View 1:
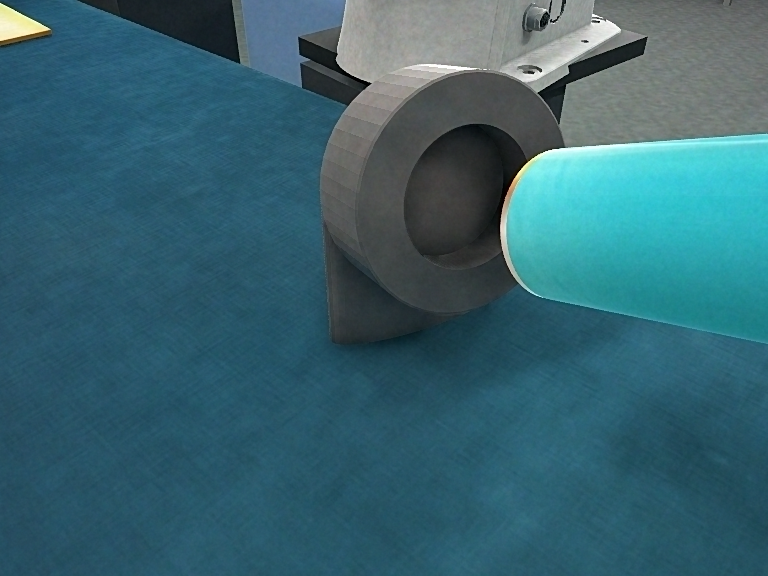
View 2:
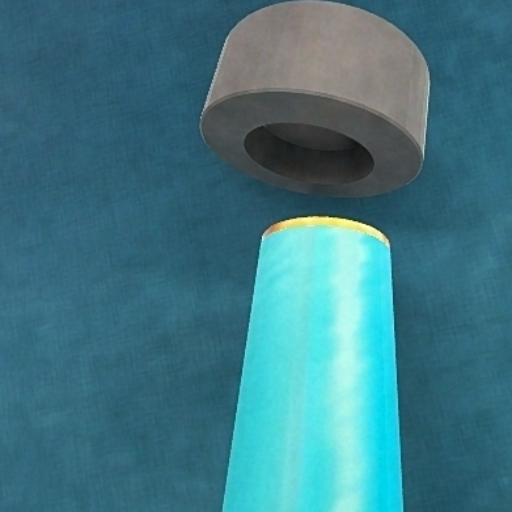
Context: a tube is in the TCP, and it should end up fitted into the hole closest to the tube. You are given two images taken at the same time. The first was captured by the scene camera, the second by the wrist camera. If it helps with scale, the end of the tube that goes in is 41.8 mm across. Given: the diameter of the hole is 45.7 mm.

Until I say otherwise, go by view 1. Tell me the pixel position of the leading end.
(557, 224)
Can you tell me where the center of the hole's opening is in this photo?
(469, 199)
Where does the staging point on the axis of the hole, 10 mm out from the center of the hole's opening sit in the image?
(487, 206)
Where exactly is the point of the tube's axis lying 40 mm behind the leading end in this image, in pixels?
(683, 233)
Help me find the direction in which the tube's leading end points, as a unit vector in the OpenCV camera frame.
[-0.49, -0.13, 0.86]
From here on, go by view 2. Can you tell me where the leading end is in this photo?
(324, 244)
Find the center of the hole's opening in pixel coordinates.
(307, 158)
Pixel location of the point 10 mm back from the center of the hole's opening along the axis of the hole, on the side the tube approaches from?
(302, 184)
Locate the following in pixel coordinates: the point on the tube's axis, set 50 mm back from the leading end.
(315, 422)
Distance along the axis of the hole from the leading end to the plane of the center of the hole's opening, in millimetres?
28.5 mm
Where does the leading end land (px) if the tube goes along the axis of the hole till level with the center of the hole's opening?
(337, 166)
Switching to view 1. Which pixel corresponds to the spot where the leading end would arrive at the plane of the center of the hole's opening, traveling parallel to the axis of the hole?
(499, 201)
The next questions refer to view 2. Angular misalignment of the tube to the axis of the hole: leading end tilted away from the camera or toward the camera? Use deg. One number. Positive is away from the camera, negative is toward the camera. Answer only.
11
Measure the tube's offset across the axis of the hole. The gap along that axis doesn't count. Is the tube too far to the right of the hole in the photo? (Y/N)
Y
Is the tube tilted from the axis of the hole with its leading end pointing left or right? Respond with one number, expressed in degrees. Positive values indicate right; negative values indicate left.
-6
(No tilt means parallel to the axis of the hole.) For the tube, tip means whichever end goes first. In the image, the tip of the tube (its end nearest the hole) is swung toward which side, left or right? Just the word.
left
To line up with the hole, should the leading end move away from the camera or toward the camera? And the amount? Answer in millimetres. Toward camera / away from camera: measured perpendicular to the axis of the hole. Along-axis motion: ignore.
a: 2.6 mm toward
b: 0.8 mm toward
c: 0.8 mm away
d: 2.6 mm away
a
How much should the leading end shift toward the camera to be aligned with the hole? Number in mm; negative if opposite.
2.6
